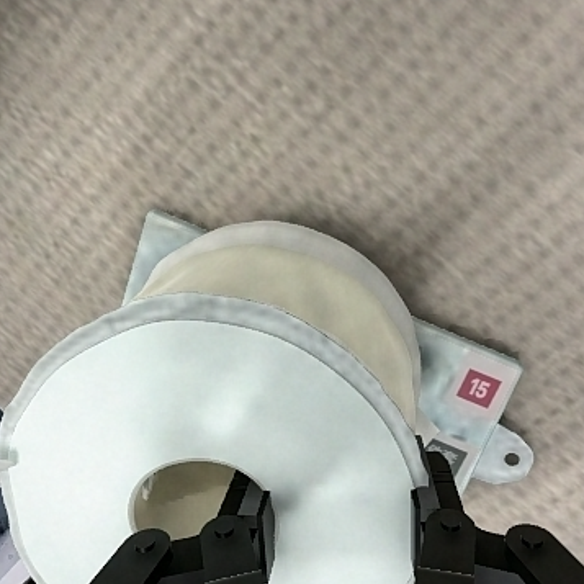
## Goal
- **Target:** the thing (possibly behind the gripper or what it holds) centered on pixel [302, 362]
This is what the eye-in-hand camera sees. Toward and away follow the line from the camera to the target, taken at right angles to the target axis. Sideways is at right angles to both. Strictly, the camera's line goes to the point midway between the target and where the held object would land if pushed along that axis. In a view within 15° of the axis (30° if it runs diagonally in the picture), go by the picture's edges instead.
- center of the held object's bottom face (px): [263, 364]
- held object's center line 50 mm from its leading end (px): [233, 425]
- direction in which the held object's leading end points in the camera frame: [0.13, -0.29, 0.95]
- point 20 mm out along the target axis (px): [291, 382]
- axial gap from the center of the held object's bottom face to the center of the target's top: 7.5 mm
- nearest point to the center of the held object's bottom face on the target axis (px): [298, 370]
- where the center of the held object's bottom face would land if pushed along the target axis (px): [268, 357]
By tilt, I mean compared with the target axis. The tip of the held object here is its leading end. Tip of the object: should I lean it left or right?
Right.
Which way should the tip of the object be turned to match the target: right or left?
Right
